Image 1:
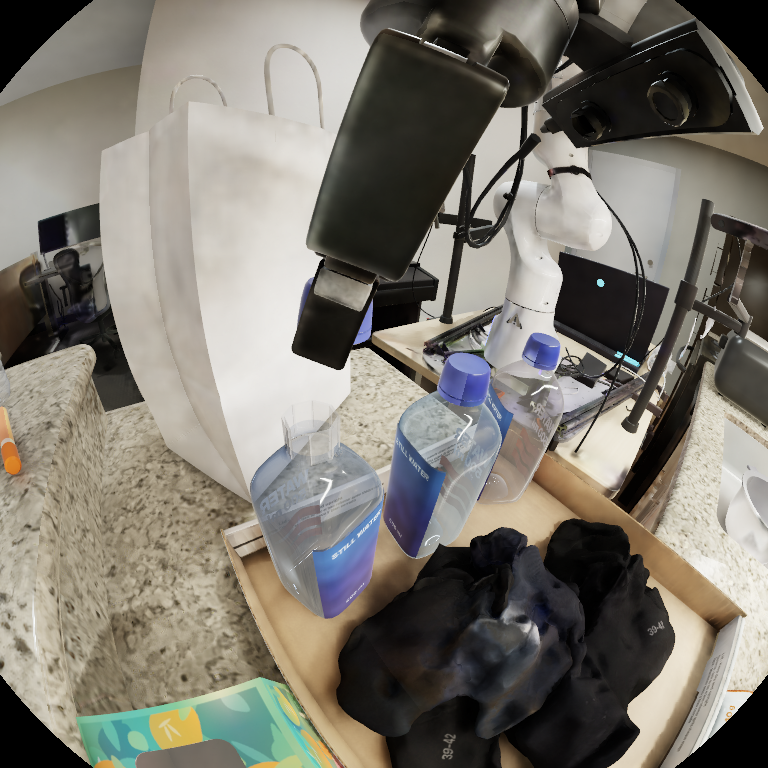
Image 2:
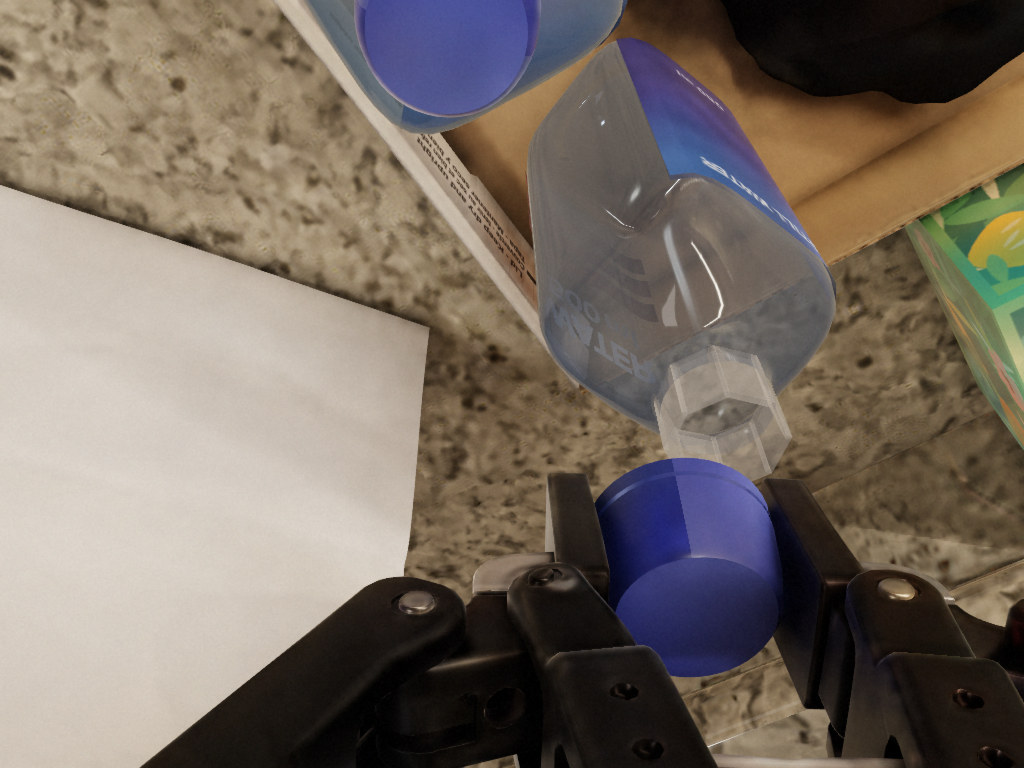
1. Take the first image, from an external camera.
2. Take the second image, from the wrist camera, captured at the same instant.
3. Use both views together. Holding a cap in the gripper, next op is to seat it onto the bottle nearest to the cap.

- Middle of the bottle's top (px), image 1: (310, 416)
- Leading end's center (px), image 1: (333, 331)
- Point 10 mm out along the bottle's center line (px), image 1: (309, 397)
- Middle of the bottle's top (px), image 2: (727, 442)
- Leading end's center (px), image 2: (676, 529)
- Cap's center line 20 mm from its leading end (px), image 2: (694, 612)
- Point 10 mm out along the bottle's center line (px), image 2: (737, 474)
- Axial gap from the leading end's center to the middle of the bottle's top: 33.9 mm
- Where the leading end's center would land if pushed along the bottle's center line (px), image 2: (652, 411)
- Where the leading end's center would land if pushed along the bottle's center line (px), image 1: (332, 397)

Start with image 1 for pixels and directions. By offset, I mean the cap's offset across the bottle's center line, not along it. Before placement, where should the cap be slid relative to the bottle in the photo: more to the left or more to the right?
It should be slid more to the left.

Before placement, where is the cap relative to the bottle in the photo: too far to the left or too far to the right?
It's too far to the right.

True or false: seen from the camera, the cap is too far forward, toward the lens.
False

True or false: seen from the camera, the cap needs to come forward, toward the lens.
True

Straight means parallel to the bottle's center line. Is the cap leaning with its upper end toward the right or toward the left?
Its upper end is leaning toward the right.
